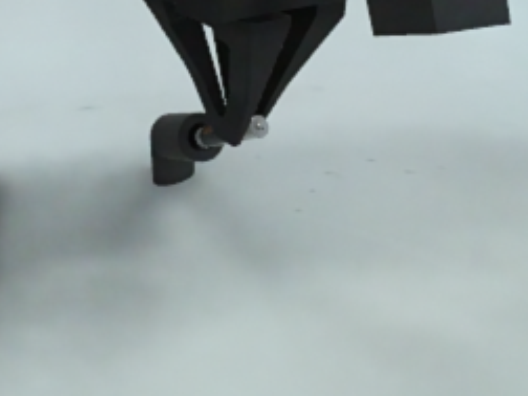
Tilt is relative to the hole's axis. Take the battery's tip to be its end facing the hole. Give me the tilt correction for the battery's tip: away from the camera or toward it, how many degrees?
Away from the camera, 8.7°
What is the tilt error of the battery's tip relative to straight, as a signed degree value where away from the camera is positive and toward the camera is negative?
-8.7°
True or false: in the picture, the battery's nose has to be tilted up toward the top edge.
True
